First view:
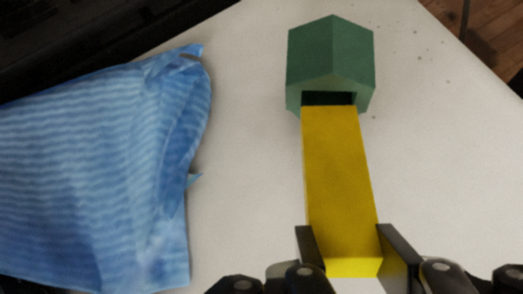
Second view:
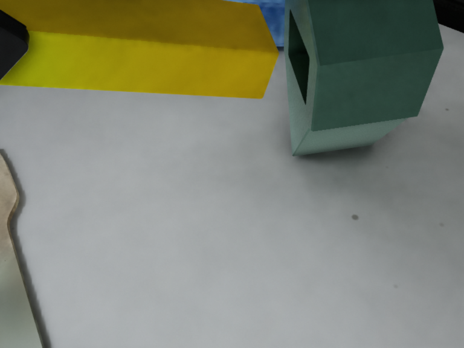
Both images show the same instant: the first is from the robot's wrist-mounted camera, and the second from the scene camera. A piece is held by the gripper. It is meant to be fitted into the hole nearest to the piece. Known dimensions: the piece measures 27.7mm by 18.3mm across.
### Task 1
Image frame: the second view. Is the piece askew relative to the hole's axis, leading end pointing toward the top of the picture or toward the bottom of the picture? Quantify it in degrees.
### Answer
down, 12°
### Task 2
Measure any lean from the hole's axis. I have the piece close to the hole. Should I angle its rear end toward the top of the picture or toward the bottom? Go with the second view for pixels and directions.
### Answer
Bottom
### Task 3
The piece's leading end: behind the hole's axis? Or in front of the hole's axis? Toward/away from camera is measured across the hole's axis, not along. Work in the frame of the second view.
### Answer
in front
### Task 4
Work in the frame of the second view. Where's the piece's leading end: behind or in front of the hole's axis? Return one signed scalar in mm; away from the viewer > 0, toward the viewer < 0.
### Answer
-1.6
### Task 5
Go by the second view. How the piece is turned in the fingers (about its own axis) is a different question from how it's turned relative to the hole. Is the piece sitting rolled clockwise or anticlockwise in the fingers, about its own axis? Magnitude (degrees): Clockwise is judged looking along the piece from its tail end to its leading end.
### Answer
anticlockwise, 1°
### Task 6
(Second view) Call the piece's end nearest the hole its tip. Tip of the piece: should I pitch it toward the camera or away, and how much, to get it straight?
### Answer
Toward, 14°
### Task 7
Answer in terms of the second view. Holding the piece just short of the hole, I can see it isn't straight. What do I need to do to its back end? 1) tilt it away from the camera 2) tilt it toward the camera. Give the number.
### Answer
1
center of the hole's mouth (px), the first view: [327, 100]
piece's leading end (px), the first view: [326, 117]
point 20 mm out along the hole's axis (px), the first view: [327, 133]
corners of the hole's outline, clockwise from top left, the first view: [301, 90], [357, 91], [352, 109], [300, 107]
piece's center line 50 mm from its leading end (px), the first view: [337, 198]
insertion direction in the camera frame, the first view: [0.07, -0.92, 0.38]
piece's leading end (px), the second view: [261, 51]
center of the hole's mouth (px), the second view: [297, 56]
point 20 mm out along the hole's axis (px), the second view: [239, 64]
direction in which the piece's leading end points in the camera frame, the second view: [0.96, 0.00, 0.29]
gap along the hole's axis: 12.3 mm
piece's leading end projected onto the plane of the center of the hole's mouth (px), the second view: [297, 46]
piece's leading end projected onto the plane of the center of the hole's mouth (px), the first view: [327, 96]
